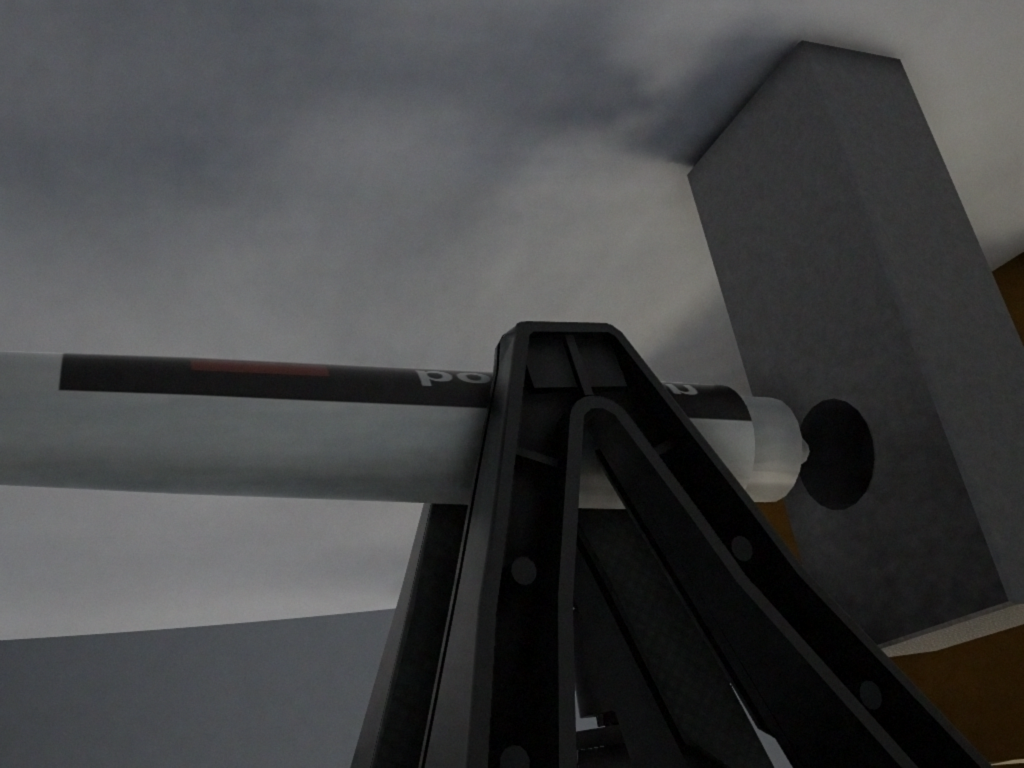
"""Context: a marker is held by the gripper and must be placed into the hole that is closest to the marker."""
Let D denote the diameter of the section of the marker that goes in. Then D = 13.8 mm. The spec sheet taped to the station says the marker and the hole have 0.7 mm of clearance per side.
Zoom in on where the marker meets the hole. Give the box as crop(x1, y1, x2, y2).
crop(550, 240, 970, 660)
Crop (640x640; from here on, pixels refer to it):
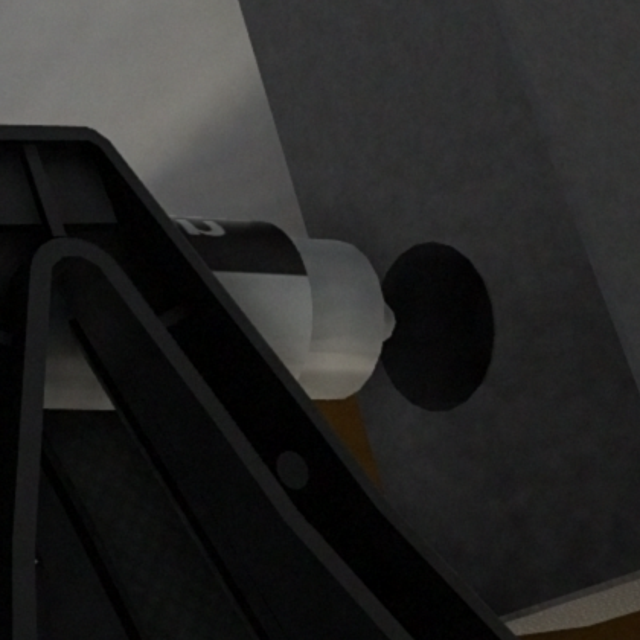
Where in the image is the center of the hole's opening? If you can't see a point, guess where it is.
(431, 326)
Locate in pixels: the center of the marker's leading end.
(389, 322)
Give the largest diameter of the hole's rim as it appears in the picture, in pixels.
169 px
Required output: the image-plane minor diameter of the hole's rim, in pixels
118 px
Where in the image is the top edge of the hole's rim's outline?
(427, 241)
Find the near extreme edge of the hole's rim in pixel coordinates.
(494, 325)
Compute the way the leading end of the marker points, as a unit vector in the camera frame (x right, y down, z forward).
[0.92, 0.06, 0.38]
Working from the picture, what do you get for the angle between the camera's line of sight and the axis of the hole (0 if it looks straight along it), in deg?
48.0°
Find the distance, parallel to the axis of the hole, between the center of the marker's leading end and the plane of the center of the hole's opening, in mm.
4.3 mm
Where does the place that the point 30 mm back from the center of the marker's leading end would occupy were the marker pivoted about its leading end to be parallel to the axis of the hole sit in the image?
(95, 327)
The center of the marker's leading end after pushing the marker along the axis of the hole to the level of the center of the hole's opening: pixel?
(427, 321)
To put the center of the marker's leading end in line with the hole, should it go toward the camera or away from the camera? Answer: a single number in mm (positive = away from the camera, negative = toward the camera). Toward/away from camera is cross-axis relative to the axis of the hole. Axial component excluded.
-0.6
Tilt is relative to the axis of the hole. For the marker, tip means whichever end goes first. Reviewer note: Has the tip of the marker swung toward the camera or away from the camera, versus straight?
The tip has swung 1.6° toward the camera.
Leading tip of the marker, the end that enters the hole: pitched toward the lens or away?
Toward the lens
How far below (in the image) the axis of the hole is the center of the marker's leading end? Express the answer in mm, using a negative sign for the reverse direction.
-0.5
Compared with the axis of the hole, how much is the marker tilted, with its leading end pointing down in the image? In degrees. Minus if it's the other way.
2.8
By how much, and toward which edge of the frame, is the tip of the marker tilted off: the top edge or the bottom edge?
2.8° toward the bottom edge
